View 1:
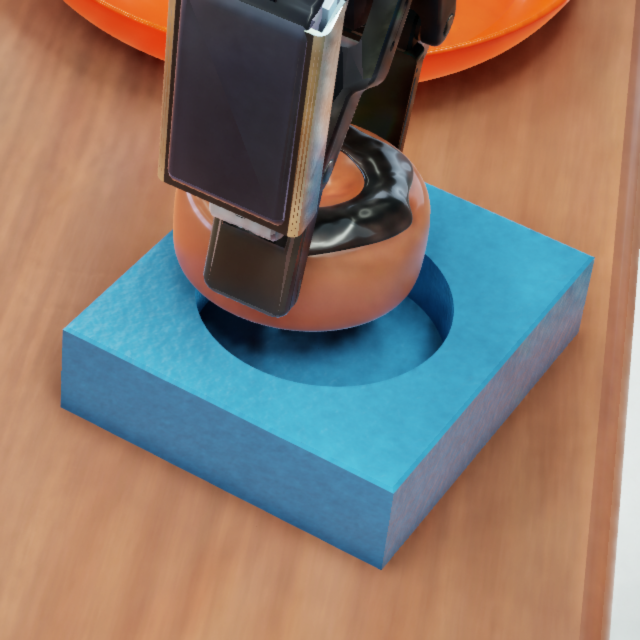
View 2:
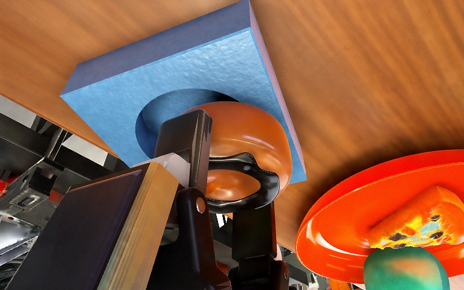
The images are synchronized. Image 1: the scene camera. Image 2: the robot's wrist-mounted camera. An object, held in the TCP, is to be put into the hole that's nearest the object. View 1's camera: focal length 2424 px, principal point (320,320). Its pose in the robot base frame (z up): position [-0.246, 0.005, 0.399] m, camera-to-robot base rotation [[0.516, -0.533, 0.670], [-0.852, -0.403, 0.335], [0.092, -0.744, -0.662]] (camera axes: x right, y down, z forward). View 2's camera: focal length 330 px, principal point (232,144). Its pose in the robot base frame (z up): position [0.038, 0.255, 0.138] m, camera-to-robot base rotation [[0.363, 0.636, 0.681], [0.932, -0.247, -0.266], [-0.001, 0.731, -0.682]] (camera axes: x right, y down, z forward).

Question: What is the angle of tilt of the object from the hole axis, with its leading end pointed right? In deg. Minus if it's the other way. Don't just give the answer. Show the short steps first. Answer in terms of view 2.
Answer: Leading end at (225,143)
20 mm back along its center line: (226,176)
If it were straight, that would be at (225,175)
The difference has a component of 1.2 px right
At about 2.21 px/mm, that's 1.2 / 2.21 = 0.5 mm
Its tail end leans asin(0.5 / 20) = 1° that way, so its leading end points left
Final answer: -1
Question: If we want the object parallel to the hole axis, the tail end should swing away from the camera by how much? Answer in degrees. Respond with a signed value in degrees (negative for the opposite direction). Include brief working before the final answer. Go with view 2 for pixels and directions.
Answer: If it were straight, the object would be seen about 47° from end-on
It's seen about 50° from end-on
Its tail end leans 50 - 47 = 3° away from the camera, so its leading end points toward the camera
Final answer: -3
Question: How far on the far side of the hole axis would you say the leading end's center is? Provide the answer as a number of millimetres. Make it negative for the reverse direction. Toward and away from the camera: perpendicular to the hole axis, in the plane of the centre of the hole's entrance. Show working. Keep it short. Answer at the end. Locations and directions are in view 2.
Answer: View 2: leading end at (225,143), hole at (198,138)
View 1: leading end at (296,258), hole at (324,297)
Let g be the gap along the axis, d the offset away from view 2's camera, and s the offset to the right in view 2
s ≈ 13.5 mm
In view 2 it looks 0.9 mm out along the axis: 0.72 g + 0.69 d - 0.04 s = 0.9
In view 1 it looks -8.0 mm across the axis (right is positive): 0.79 d - 0.61 s = -8.0
Solving: g = 1.7 mm, d = 0.3 mm
Final answer: 0.3
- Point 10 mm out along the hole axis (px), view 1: (328,265)
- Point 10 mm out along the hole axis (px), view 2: (197,153)
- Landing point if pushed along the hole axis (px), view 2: (225,140)
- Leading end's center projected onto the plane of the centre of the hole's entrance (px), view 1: (295,263)
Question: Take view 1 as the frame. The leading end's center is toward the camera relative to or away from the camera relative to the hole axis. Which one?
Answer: Away
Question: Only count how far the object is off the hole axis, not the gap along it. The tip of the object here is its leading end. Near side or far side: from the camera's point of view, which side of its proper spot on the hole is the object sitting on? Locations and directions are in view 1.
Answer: Far side
